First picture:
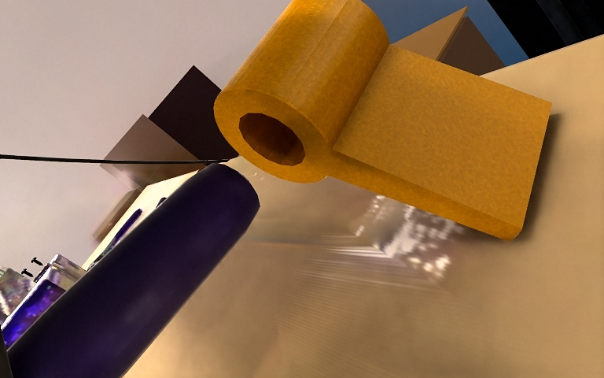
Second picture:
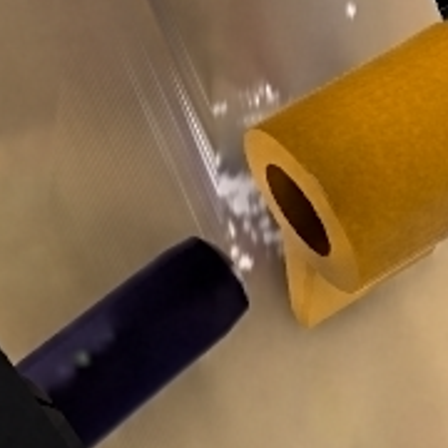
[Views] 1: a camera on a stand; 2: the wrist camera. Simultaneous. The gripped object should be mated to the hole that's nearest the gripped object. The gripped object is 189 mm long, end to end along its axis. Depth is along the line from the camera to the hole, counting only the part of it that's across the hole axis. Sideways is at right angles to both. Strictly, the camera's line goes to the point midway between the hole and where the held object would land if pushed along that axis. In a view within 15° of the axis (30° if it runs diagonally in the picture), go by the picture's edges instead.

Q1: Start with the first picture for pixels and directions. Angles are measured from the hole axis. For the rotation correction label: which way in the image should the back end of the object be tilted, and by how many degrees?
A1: Right, 8.3°

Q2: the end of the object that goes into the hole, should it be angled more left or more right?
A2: left

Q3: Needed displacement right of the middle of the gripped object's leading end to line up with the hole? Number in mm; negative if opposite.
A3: 1.6

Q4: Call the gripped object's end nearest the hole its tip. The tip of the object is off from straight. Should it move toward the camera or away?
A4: toward

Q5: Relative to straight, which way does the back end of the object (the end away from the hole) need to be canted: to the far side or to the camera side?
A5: Far side

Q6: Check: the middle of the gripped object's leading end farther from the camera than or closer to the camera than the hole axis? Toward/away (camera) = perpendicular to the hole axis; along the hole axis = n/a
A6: closer

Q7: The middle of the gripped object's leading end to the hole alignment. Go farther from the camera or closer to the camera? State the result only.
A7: farther

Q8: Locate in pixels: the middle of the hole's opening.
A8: (271, 140)

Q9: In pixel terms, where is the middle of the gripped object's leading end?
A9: (236, 184)

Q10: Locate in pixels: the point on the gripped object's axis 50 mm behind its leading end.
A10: (106, 323)

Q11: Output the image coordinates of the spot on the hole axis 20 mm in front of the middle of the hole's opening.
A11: (240, 188)

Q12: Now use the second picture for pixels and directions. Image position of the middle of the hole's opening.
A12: (296, 209)

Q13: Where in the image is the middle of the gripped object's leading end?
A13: (227, 266)

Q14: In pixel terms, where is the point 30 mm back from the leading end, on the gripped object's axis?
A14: (117, 351)

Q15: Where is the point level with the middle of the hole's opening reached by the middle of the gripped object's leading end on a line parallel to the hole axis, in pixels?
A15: (305, 220)

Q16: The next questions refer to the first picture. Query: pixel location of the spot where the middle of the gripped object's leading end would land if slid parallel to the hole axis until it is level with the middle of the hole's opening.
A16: (270, 133)

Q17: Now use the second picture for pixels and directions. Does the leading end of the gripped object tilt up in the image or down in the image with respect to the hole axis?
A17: up

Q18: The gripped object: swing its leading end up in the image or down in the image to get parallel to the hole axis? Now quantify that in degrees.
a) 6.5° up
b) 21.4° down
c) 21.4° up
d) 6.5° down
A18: d
